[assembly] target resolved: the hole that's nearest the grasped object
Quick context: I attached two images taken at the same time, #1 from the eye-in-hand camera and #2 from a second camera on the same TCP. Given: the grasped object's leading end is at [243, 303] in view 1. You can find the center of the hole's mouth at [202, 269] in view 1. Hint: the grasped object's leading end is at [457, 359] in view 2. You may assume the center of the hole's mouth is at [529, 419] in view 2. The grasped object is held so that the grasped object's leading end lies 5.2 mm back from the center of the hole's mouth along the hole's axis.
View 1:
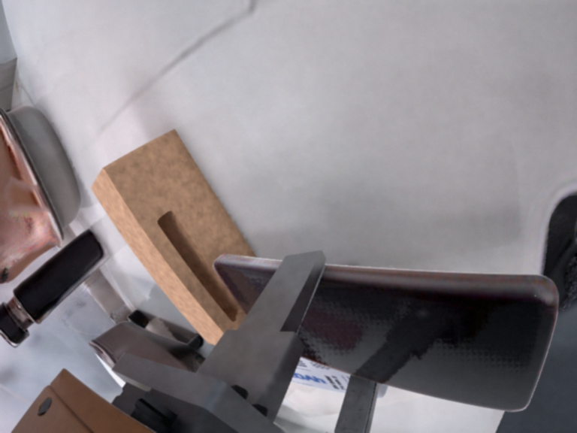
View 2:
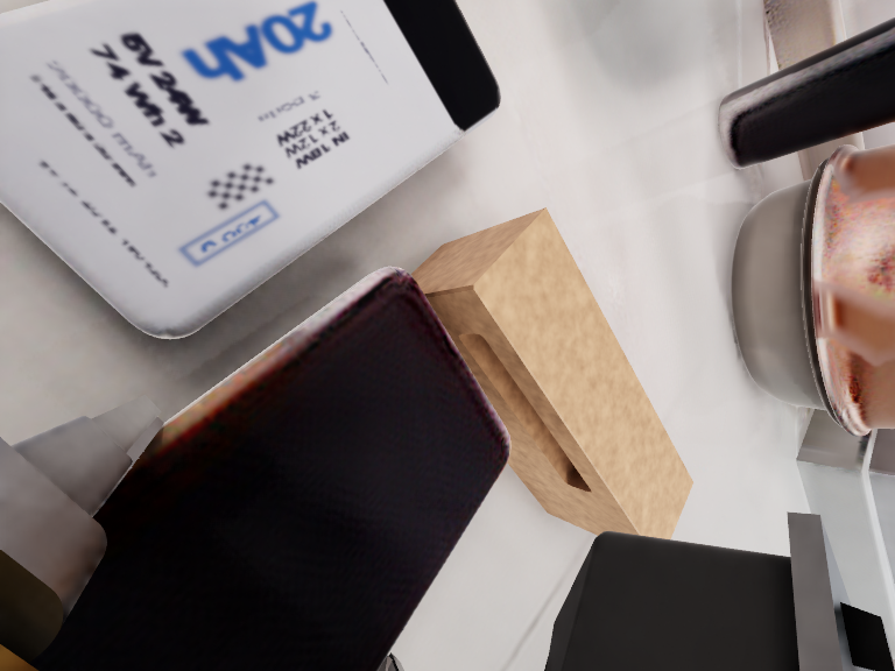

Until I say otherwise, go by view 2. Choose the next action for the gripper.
Swing the grasped object's tail end 10° further from the camera, pivoting on its leading end. Move the grasped object 31.2 mm to the right and 14.7 mm further from the camera. Then slide it straight in.
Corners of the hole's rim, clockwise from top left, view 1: [155, 220], [171, 209], [244, 309], [233, 323]
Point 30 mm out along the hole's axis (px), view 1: [230, 266]
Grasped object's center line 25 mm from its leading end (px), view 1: [269, 311]
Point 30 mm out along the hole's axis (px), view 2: [481, 491]
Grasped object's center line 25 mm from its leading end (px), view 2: [409, 412]
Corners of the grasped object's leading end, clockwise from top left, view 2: [393, 272], [409, 266], [514, 436], [495, 434]
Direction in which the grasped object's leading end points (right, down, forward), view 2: [0.57, -0.58, 0.58]
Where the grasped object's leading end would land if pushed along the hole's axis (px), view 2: [466, 348]
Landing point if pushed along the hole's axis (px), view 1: [239, 303]

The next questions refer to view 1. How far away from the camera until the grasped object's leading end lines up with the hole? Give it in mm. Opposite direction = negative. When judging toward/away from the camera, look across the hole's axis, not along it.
-26.8
